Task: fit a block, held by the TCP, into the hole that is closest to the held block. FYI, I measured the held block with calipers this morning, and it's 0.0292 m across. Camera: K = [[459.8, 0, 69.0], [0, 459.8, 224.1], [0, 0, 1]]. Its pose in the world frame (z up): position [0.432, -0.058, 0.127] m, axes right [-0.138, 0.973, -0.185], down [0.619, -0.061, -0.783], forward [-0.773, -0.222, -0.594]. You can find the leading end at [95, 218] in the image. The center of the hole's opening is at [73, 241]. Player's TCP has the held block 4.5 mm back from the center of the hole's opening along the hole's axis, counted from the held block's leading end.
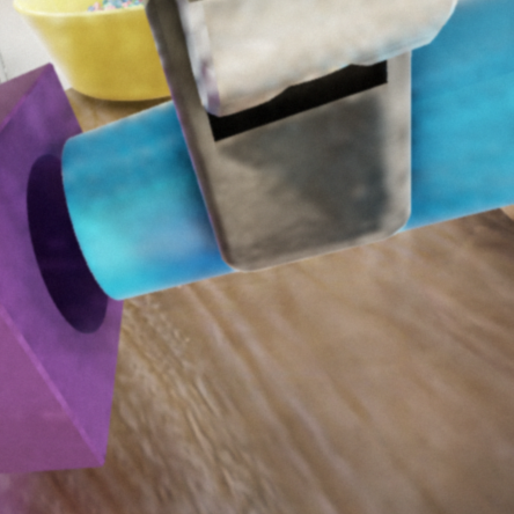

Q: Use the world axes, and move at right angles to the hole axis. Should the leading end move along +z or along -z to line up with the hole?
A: -z
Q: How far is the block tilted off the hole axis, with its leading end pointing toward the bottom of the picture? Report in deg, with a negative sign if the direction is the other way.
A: 1
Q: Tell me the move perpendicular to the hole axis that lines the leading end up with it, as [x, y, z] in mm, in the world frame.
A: [2.9, 0.4, -1.4]
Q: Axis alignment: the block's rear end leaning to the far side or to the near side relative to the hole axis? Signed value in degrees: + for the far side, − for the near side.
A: 4
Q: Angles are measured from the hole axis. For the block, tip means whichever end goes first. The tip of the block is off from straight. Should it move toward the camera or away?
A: away
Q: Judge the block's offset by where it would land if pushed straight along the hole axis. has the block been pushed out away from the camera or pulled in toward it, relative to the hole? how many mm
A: pushed out away from the camera, 1.6 mm
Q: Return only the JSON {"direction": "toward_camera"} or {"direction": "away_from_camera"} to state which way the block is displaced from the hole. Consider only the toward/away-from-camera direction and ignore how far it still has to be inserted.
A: {"direction": "away_from_camera"}
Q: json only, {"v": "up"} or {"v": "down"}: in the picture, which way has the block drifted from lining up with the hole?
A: {"v": "up"}
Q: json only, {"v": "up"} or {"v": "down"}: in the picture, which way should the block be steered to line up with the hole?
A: {"v": "down"}
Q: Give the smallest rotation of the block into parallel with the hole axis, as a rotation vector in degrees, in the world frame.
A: [1, 1, -4]
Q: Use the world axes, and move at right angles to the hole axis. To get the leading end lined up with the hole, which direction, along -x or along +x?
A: +x
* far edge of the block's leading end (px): [112, 215]
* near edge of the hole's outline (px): [34, 254]
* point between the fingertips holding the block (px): [275, 182]
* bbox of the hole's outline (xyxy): [26, 154, 108, 333]
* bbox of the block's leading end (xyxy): [59, 138, 123, 300]
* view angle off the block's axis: 76°
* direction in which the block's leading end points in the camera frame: [-0.91, 0.28, 0.30]
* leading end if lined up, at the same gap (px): [97, 235]
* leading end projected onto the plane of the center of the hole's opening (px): [72, 225]
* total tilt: 4°
